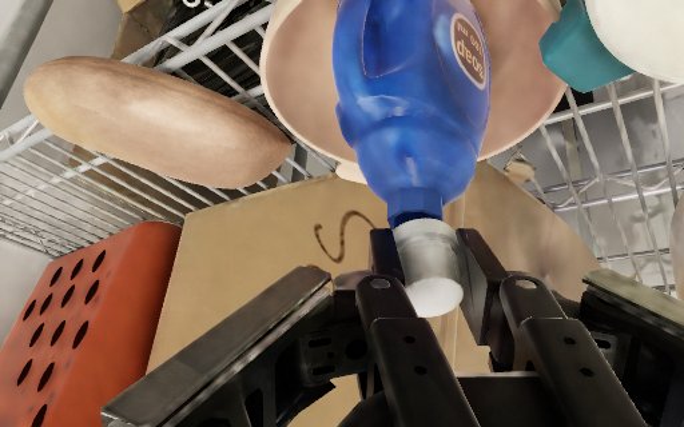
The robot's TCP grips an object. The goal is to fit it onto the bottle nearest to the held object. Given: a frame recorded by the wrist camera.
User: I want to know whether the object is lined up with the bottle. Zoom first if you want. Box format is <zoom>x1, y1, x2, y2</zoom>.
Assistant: <zoom>320, 180, 480, 340</zoom>
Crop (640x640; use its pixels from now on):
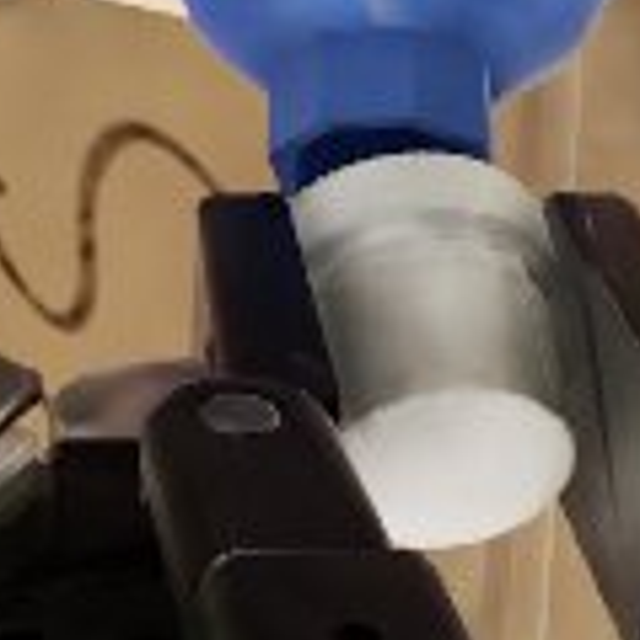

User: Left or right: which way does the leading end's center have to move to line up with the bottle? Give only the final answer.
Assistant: left

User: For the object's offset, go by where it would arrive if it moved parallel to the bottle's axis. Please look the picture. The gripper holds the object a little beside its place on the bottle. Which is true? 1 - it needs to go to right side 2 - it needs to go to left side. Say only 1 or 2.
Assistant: 2

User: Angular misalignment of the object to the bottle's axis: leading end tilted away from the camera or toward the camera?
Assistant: away

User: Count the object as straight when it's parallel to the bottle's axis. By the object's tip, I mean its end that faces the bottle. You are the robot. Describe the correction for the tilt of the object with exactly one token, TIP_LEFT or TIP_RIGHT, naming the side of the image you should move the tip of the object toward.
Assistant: TIP_RIGHT

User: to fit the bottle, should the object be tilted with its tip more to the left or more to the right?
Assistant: right
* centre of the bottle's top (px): (381, 170)
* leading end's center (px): (399, 254)
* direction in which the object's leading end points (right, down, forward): [-0.04, -0.68, 0.73]
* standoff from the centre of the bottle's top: 8 mm
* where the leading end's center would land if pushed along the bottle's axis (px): (400, 173)
